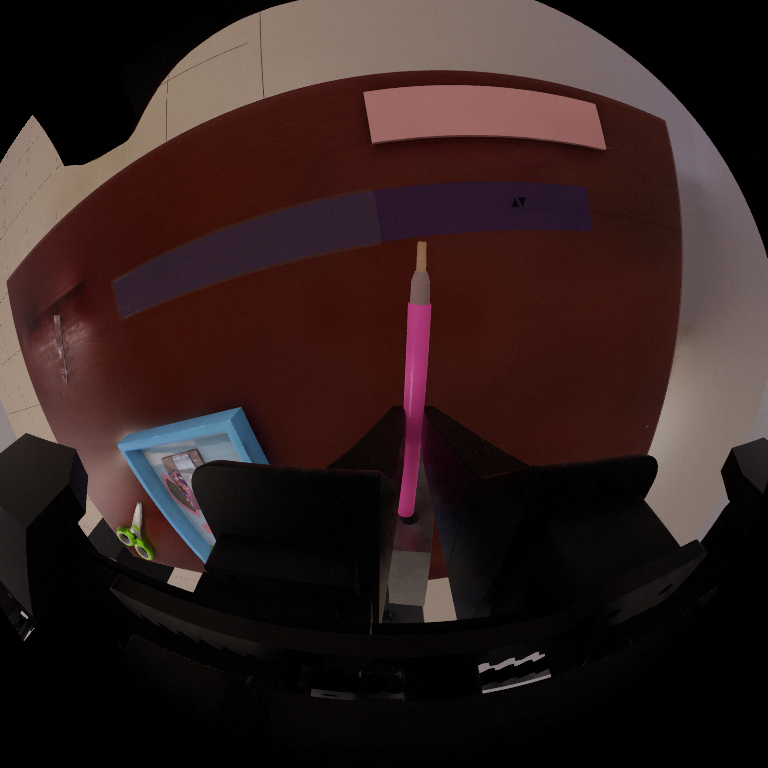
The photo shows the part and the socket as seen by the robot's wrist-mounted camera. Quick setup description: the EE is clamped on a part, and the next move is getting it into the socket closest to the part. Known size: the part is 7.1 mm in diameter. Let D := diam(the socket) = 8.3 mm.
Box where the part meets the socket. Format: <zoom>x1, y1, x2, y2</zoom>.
<zoom>360, 440, 460, 540</zoom>
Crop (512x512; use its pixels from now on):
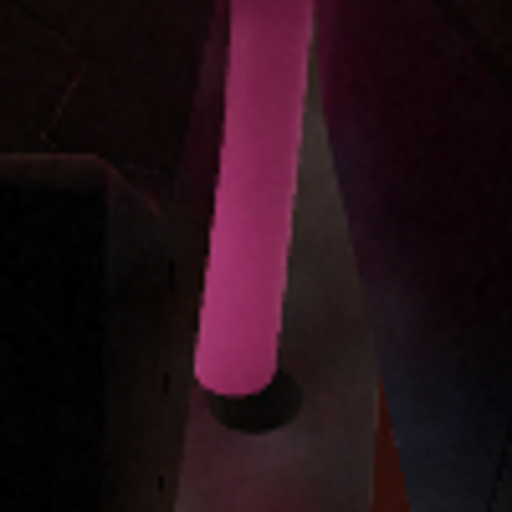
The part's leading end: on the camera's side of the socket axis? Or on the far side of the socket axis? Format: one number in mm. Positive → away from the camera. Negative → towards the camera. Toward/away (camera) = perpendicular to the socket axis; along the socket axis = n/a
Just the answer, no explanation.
+2.0
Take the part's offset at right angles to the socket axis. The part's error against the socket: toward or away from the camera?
Away
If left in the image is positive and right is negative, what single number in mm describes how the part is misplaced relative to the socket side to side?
+1.9 mm
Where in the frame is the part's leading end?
(233, 365)
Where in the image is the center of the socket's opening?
(254, 398)
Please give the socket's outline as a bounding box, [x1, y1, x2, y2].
[206, 364, 302, 433]
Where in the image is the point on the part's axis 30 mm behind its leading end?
(256, 100)
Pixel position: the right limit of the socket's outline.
(303, 398)
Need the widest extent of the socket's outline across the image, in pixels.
96 px
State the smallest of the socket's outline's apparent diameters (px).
70 px
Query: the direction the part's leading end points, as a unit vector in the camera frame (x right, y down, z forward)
[-0.02, 0.91, 0.41]
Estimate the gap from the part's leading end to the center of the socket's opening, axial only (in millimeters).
2.1 mm
